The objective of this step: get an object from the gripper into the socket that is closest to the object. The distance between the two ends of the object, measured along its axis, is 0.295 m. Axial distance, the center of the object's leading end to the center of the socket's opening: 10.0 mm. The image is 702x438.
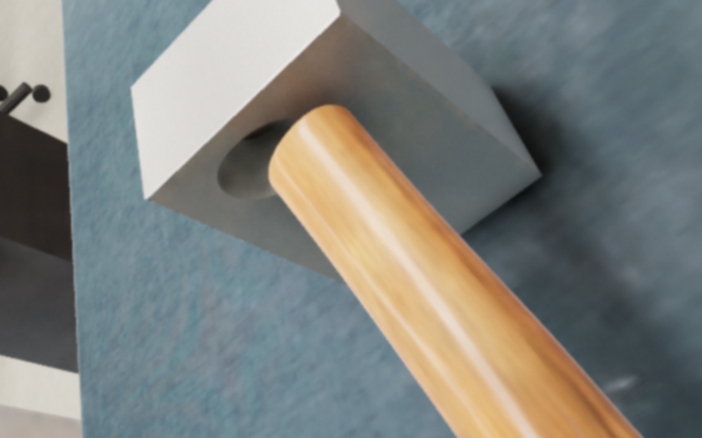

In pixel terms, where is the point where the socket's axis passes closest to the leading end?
(277, 186)
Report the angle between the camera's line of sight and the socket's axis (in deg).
46.1
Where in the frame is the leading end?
(308, 147)
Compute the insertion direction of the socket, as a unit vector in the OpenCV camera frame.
[-0.25, -0.75, 0.61]
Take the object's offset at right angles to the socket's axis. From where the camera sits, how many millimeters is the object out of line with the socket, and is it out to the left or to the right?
11 mm, to the right
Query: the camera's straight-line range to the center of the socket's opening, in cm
21.3 cm
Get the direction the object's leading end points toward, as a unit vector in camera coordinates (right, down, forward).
[-0.48, -0.59, 0.65]
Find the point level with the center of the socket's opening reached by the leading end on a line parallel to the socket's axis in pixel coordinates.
(300, 121)
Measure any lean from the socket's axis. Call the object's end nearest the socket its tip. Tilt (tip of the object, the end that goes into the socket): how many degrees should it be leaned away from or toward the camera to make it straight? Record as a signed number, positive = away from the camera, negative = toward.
-5.9°
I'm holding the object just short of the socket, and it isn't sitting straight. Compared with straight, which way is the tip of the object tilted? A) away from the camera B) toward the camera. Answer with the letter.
A
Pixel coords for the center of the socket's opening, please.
(270, 161)
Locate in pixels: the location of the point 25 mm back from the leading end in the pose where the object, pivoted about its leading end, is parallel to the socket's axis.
(331, 217)
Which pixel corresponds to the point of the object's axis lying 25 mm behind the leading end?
(354, 200)
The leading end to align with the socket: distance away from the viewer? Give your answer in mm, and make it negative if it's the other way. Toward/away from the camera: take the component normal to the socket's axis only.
12
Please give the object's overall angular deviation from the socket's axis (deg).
16.0
